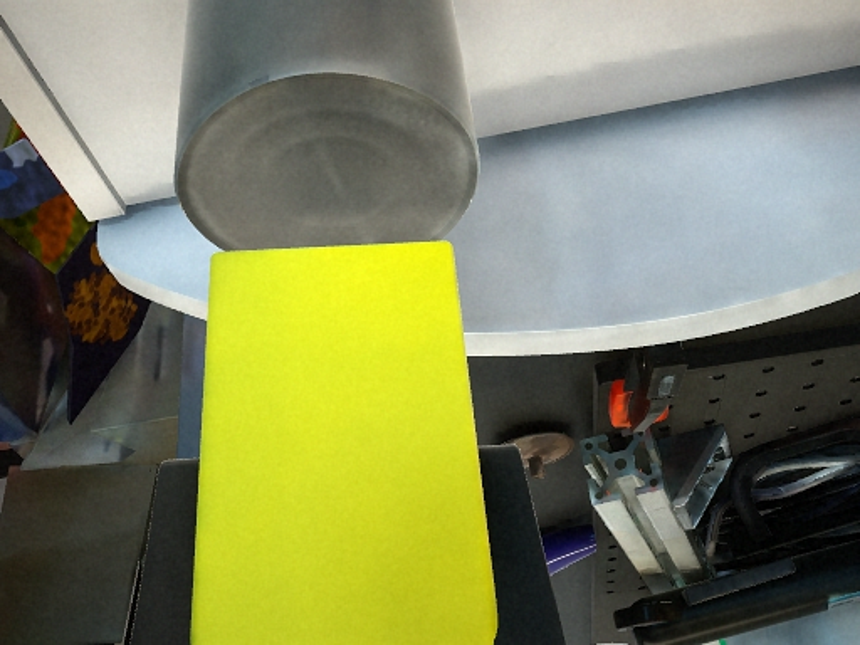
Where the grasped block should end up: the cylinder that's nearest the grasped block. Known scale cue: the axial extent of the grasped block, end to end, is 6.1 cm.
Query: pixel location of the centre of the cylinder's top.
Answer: x=329, y=185

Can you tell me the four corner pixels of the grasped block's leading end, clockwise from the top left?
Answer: x=209, y=248, x=452, y=237, x=444, y=363, x=241, y=375

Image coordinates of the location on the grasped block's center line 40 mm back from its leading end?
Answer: x=349, y=605

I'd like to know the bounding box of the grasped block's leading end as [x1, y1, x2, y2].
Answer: [209, 237, 452, 375]

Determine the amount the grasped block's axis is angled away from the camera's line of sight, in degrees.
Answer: 55°

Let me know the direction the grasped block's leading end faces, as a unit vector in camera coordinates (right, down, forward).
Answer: [-0.08, -0.82, 0.56]

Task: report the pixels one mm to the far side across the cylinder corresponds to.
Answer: 4.7

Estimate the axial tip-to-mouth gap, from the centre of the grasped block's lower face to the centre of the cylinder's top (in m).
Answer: 0.0212 m

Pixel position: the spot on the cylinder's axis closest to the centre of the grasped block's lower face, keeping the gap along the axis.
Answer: x=334, y=304

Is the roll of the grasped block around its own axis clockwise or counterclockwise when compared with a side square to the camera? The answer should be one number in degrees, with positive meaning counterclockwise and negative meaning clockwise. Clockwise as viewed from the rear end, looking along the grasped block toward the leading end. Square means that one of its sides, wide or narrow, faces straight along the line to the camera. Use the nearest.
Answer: 2

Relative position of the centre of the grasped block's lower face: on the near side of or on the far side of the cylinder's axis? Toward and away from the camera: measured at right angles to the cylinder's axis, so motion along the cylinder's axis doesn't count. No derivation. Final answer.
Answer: far side

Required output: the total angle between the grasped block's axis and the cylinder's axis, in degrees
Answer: 1°
